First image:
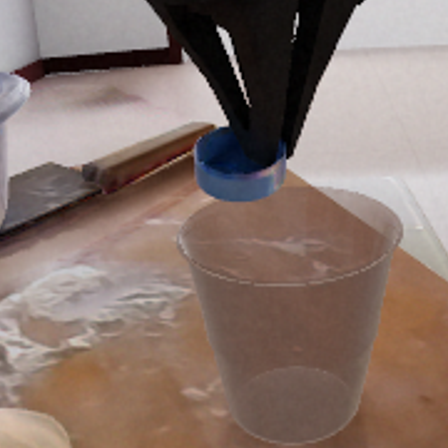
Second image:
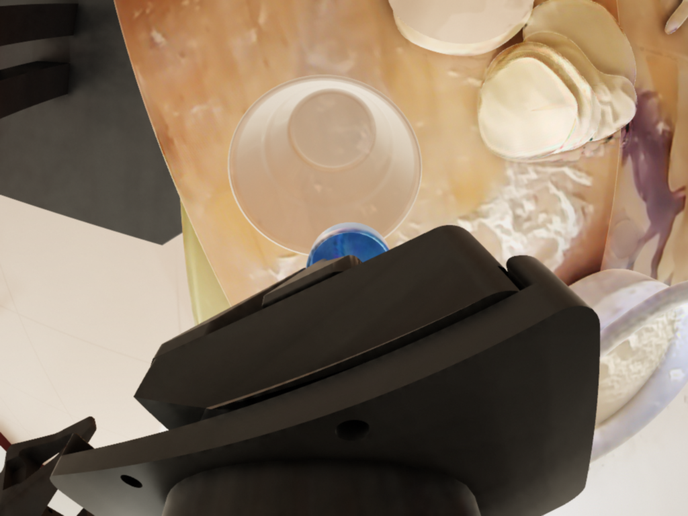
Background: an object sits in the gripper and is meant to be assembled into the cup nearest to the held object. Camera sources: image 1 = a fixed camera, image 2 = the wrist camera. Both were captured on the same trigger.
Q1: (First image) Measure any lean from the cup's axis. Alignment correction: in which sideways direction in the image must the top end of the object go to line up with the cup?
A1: Left
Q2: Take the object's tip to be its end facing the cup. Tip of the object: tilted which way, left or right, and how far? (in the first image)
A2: 3° to the left
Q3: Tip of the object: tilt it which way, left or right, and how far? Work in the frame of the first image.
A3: 3° to the right
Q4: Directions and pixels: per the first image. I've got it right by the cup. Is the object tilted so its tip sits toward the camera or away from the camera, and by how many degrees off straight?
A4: Tip away from the camera, 16°
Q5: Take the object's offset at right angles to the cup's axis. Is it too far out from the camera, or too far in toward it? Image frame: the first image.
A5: Too far out from the camera, 32.8 mm.
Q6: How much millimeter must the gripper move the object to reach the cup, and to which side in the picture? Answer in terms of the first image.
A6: 15.7 mm to the right
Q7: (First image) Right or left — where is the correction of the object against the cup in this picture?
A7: Right
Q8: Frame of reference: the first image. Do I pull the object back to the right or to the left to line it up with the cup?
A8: right
